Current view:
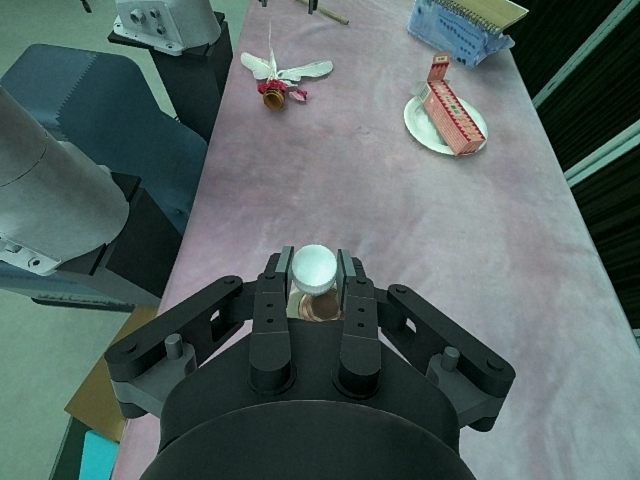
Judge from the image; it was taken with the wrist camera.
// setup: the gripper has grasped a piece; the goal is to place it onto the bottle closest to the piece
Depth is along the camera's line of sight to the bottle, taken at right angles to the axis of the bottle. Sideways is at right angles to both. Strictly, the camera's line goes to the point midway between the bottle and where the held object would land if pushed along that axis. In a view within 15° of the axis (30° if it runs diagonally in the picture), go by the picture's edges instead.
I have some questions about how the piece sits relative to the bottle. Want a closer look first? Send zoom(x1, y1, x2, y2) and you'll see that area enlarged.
zoom(260, 240, 390, 370)
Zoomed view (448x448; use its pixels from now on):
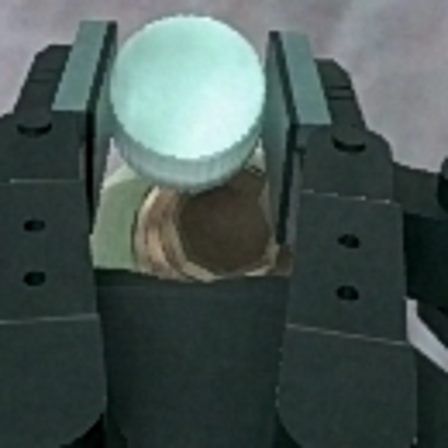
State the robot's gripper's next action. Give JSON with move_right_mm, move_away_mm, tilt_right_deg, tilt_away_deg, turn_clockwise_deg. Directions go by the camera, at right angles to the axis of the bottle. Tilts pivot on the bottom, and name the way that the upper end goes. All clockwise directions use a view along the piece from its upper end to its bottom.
{"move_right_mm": 15.0, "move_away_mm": -10.6, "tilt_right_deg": 5, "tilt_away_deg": -2, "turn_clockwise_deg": 0}
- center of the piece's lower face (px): (186,118)
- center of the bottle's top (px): (230,219)
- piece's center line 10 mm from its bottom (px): (187,97)
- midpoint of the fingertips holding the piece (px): (190,88)
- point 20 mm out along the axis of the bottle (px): (244,194)
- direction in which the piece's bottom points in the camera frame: [-0.03, 0.49, 0.87]
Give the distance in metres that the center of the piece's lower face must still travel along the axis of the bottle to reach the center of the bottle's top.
Unclear from nearly end-on: probably 0.0120 to 0.0330 m. A look from the side would help.
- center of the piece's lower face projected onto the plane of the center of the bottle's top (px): (180,142)
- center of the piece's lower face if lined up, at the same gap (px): (240,200)
